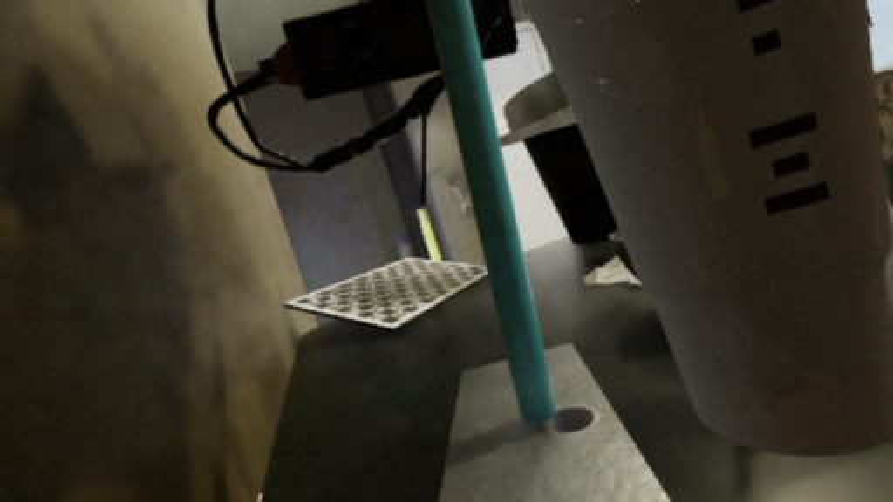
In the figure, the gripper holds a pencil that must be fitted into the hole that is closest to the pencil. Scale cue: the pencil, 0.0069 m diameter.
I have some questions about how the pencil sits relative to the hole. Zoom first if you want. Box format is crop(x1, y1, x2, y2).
crop(450, 270, 650, 470)
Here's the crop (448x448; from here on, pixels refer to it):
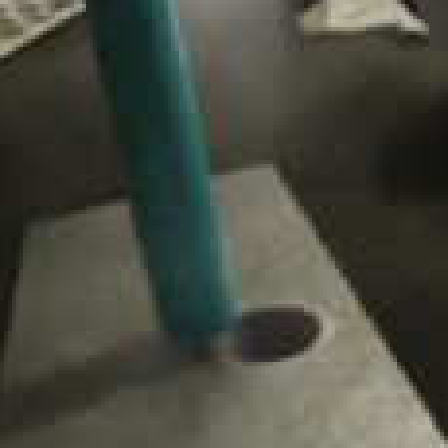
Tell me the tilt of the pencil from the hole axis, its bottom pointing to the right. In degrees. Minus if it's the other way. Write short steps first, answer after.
Bottom at (197, 323)
20 mm back along its center line: (149, 101)
If it were straight, that would be at (129, 101)
The difference has a component of 19.5 px to the right
At about 12.16 px/mm, that's 19.5 / 12.16 = 1.6 mm
Its rear end leans asin(1.6 / 20) = 5° that way, so its bottom points to the left
=> -5
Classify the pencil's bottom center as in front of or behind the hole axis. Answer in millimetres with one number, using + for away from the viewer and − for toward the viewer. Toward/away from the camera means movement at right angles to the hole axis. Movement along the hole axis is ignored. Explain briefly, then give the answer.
Bottom at (197, 323), hole at (268, 333)
Gap along the axis ≈ 1.3 mm
Pushed straight in, it lands at (202, 338)
Its miss has a component of 10.5 px away from the viewer
Scale that way ≈ 6.39 px/mm
Offset = 10.5 / 6.39 = 1.6 mm
=> 1.6
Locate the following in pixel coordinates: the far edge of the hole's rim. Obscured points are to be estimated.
(259, 308)
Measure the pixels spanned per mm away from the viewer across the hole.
6.6
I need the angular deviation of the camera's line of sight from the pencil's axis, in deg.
58°
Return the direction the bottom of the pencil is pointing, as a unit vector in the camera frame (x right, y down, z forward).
[0.23, 0.96, 0.14]
